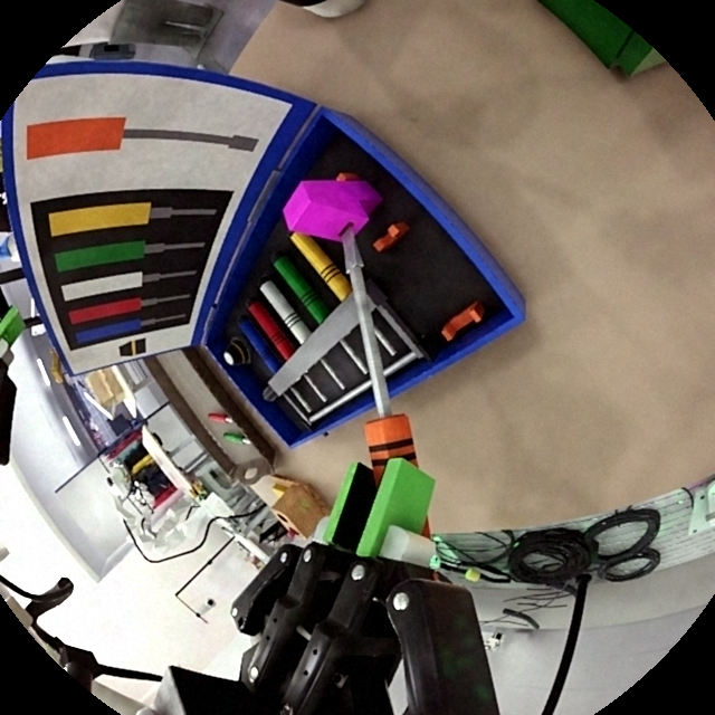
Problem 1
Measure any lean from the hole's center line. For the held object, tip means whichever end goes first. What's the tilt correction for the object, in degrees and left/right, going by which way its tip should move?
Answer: 9.6° left
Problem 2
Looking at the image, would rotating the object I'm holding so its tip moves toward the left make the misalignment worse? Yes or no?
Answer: No
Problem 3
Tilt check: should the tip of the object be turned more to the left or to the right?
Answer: left
